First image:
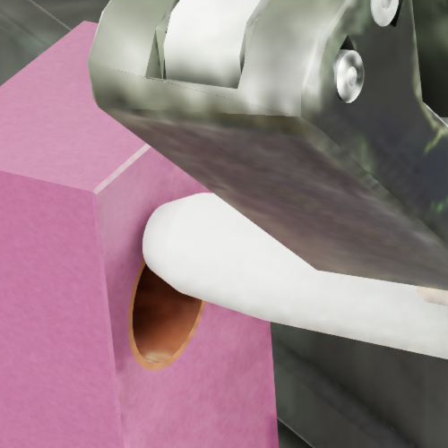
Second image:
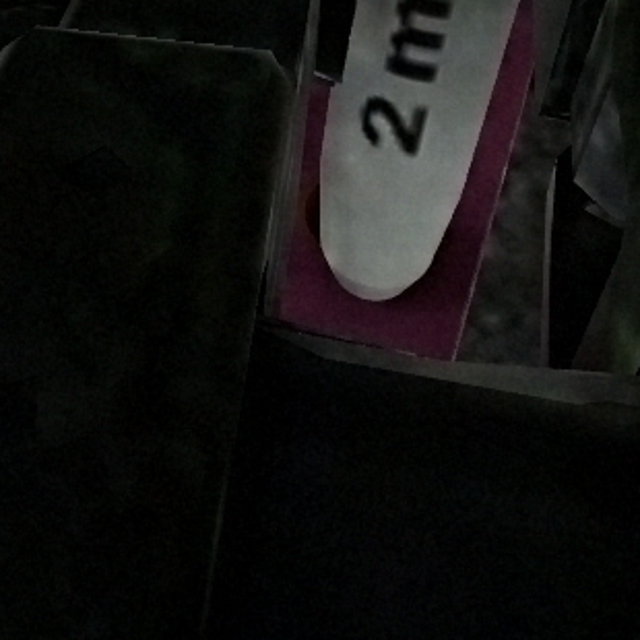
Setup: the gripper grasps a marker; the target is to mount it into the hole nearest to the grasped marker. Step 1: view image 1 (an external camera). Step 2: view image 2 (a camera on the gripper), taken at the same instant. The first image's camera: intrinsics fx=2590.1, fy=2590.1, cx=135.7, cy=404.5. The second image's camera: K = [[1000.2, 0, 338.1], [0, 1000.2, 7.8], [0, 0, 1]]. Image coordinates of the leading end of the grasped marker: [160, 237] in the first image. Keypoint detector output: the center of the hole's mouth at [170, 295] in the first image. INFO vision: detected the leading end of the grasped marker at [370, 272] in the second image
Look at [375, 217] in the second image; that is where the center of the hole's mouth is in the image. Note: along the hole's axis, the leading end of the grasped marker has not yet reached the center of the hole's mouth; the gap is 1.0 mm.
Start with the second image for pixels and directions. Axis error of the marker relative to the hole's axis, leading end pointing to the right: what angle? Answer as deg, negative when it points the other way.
-1

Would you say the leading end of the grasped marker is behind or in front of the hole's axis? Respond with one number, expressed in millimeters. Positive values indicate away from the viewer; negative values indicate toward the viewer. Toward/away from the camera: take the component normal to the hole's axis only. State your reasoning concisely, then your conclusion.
The second image: leading end at [370, 272], hole at [375, 217]
The first image: leading end at [160, 237], hole at [170, 295]
Let g be the gap along the axis, d the offset away from the second image's camera, and s the offset to the right in the second image
s ≈ 0.7 mm
In the second image it looks -7.6 mm out along the axis: 0.73 g + 0.68 d = -7.6
In the first image it looks -8.0 mm across the axis (down is positive): 0.7 d + 0.72 s = -8.0
Solving: g = 0.9 mm, d = -12.1 mm
So: -12.1

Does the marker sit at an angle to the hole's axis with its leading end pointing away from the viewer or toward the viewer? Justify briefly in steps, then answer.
Leading end at [370, 272]
30 mm back along its center line: [400, 115]
If it were straight, that would be at [400, 102]
The difference has a component of 11.9 px toward the viewer
At about 4.81 px/mm, that's 11.9 / 4.81 = 2.5 mm
Its back end leans asin(2.5 / 30) = 5° that way, so its leading end points away from the viewer
So: away
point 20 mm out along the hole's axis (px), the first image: [285, 324]
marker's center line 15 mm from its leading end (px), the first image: [246, 252]
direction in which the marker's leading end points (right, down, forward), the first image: [-0.83, -0.18, 0.53]
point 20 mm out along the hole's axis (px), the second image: [392, 113]
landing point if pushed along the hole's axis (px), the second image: [369, 277]
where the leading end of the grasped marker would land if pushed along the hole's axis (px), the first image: [154, 236]
